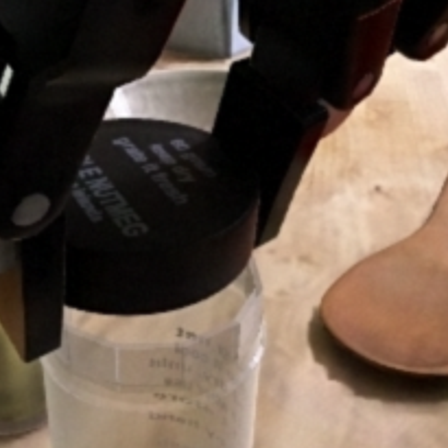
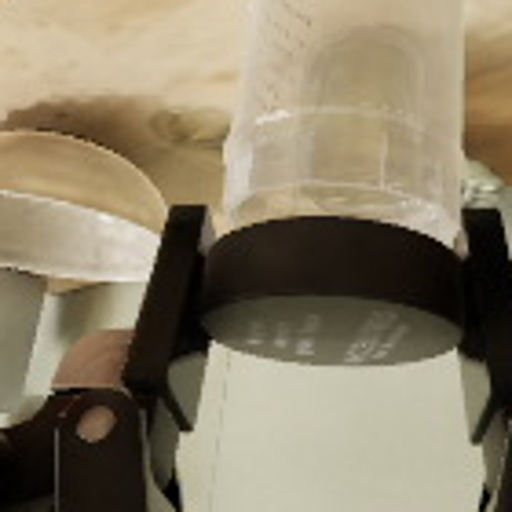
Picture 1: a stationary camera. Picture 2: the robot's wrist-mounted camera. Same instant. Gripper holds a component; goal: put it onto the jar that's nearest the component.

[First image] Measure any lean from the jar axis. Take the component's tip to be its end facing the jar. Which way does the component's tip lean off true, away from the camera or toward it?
Away
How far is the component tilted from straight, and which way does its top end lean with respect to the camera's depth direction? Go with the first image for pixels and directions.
5 degrees, top end toward the camera
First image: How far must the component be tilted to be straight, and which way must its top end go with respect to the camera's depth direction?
5 degrees, top end away from the camera
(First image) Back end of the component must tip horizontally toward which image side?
Left
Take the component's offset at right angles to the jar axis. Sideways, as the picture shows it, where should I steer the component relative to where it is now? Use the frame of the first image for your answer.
Further right
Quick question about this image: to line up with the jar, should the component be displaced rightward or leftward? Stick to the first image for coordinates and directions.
It should be displaced rightward.
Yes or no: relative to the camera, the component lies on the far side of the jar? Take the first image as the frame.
Yes
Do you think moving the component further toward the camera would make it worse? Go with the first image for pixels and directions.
No
